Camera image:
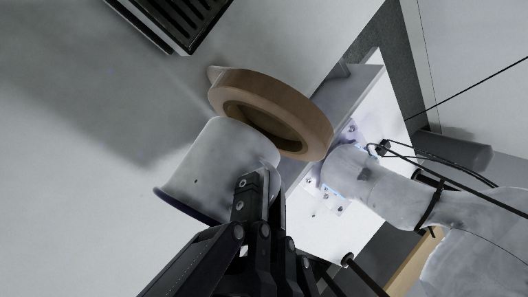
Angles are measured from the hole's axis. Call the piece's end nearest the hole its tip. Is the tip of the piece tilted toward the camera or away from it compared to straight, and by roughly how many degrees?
Away from the camera, 6.4°
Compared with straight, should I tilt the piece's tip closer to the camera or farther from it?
Closer to the camera.
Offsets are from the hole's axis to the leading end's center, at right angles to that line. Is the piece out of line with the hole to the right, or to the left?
left
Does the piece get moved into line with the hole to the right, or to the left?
right
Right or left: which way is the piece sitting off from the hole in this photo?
left
